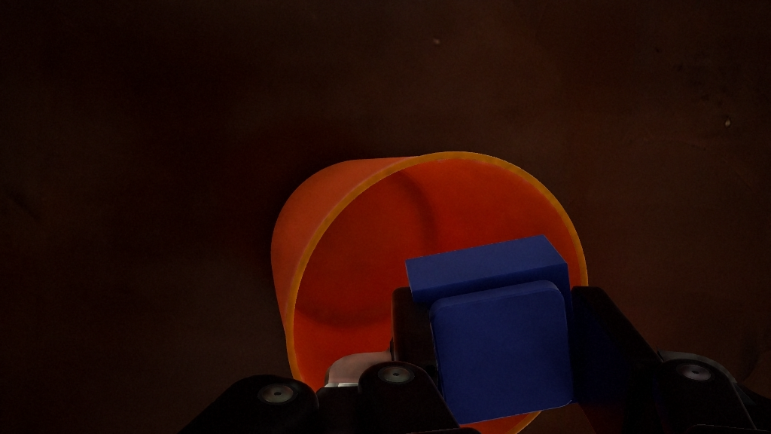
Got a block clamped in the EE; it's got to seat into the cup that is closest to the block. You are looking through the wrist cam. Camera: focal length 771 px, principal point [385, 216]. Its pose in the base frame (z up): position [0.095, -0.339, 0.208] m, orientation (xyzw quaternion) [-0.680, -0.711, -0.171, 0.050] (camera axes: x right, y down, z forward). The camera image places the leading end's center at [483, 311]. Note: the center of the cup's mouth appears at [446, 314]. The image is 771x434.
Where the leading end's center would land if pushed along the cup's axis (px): [469, 301]

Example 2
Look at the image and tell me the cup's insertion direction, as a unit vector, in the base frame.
[0.00, 0.00, -1.00]

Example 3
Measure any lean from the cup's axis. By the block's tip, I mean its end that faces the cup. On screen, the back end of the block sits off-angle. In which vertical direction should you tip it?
Up

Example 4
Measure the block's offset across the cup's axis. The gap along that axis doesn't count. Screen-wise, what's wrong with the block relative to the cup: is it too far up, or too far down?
It's too far up on the screen.

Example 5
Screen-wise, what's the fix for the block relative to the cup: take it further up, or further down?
Take it further down on the screen.
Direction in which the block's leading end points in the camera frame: [-0.05, -0.28, 0.96]
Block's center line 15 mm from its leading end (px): [496, 339]

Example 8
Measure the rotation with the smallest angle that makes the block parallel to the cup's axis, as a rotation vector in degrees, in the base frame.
[-14, -7, 0]

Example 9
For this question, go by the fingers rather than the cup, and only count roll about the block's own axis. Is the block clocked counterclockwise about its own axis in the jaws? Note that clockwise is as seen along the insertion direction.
Yes

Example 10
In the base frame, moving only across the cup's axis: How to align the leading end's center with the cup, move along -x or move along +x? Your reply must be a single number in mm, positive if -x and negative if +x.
-3.0
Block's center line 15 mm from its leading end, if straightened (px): [514, 331]

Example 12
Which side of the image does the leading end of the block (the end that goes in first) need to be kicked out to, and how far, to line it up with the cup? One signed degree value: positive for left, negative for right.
15°

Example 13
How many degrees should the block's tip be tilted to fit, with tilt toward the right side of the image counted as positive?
-15°
